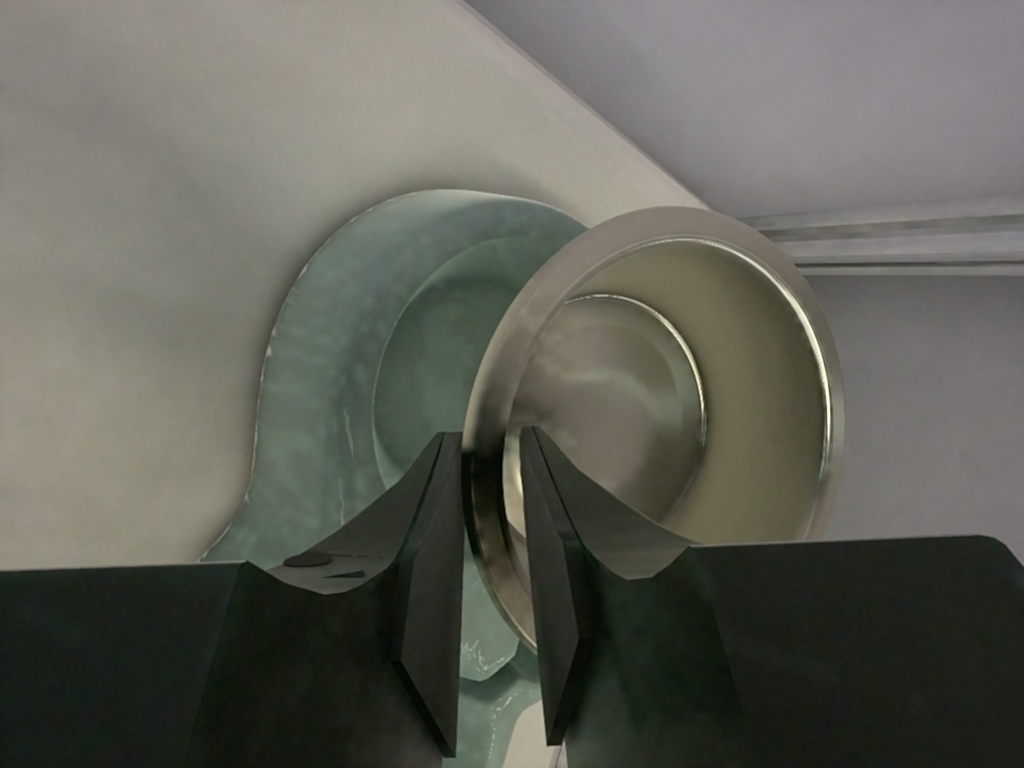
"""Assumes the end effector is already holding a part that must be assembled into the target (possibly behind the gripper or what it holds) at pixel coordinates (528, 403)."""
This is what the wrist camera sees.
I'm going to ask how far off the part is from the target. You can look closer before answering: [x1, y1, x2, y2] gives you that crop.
[250, 140, 800, 690]
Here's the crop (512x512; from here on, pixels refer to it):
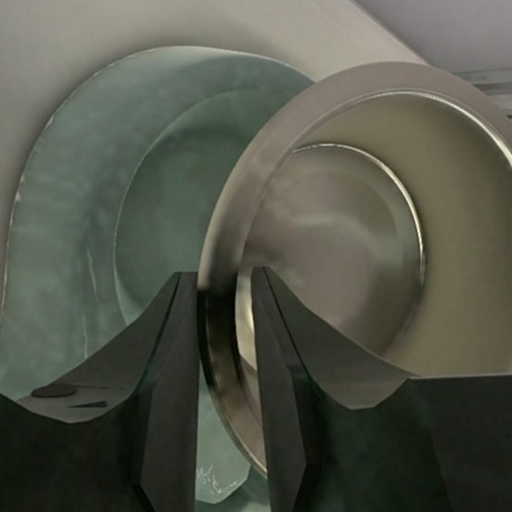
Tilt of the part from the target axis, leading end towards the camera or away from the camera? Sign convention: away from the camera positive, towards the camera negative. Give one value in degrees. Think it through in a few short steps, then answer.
If it were straight, the part would be seen about 47° from end-on
It's seen about 35° from end-on
Its tail end leans 47 - 35 = 12° towards the camera, so its leading end points away from the camera
Final answer: 12
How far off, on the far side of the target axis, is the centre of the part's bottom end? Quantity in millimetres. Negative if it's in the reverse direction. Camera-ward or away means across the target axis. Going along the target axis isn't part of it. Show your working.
Leading end at (326, 270), target at (259, 245)
Gap along the axis ≈ 29.9 mm
Pushed straight in, it lands at (275, 254)
Its miss has a component of 17.8 px away from the camera
Scale that way ≈ 1.85 px/mm
Offset = 17.8 / 1.85 = 9.6 mm
Final answer: 9.6
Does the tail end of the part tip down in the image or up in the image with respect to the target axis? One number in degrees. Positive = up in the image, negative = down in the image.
2
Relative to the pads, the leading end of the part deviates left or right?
left
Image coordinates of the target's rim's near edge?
(120, 202)
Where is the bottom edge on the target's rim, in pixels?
(214, 394)
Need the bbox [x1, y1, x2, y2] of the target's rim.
[113, 87, 364, 394]
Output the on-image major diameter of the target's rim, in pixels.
314 px
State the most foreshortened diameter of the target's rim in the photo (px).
243 px
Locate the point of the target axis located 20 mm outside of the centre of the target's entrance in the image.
(292, 255)
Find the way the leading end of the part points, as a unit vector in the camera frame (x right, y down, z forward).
[-0.43, -0.07, 0.90]
